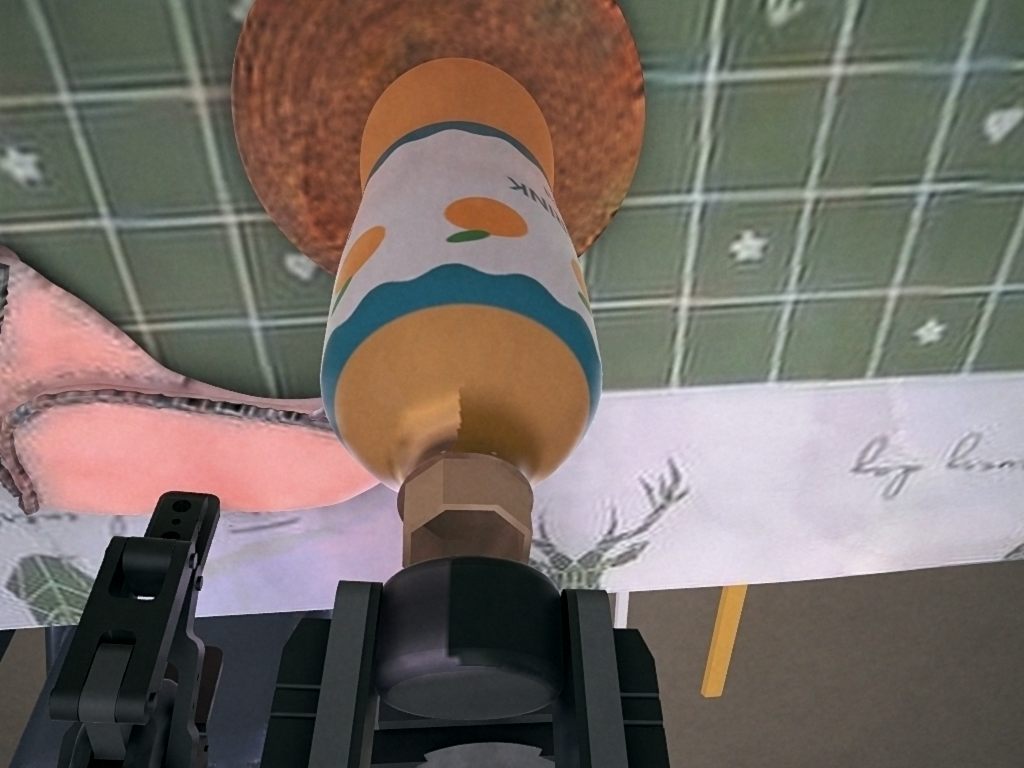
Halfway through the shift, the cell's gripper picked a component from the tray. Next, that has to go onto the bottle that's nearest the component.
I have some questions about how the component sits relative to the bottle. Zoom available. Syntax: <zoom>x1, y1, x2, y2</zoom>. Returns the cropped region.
<zoom>310, 390, 660, 740</zoom>
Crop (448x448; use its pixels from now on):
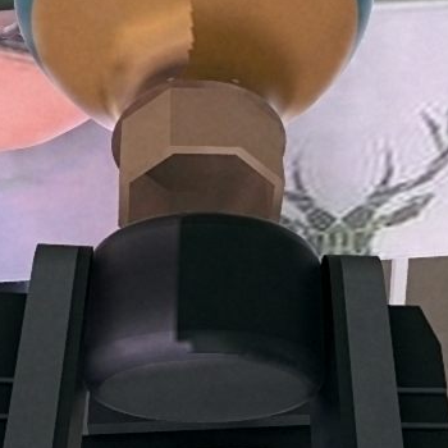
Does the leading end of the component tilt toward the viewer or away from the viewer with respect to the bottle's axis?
Toward
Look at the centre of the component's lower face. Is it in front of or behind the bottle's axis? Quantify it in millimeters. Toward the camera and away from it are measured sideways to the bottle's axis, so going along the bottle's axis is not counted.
In front, 3 mm
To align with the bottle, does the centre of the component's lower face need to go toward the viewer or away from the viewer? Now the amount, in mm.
Away, 3 mm
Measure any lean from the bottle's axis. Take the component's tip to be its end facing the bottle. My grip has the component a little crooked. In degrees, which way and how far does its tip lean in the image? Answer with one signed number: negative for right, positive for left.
-2.3°
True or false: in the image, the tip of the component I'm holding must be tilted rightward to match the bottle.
False
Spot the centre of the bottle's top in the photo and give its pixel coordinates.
(199, 205)
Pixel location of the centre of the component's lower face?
(205, 255)
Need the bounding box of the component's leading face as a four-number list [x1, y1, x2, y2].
[91, 204, 317, 297]
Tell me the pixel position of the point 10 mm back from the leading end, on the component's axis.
(204, 330)
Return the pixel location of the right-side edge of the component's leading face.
(318, 255)
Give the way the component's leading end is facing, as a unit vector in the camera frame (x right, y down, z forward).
[-0.01, -0.80, 0.61]
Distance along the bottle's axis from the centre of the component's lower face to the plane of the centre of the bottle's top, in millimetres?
11 mm
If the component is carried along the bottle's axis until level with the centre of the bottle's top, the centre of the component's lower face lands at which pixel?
(204, 191)
